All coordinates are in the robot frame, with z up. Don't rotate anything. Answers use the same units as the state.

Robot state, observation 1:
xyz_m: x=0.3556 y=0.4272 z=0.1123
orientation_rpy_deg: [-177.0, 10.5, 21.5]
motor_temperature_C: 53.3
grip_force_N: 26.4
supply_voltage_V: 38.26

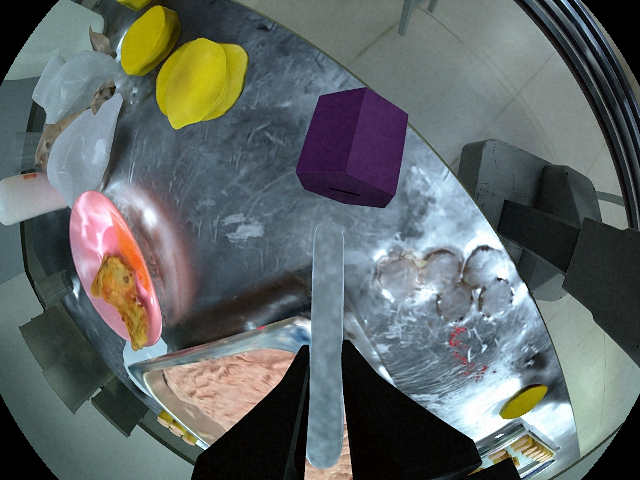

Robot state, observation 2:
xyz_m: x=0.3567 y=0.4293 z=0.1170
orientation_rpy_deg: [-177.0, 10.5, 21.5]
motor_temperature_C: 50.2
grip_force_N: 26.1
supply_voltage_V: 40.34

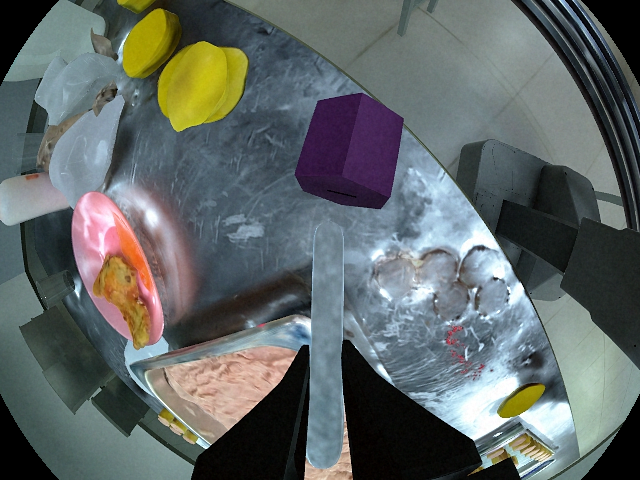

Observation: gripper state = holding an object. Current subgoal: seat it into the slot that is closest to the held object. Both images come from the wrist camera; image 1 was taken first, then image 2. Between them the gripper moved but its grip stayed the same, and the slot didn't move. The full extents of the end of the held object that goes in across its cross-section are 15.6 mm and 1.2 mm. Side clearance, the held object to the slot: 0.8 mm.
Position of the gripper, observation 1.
x=0.3556 y=0.4272 z=0.1123
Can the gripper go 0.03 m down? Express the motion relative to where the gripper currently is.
x=0.0000 y=0.0000 z=-0.0300
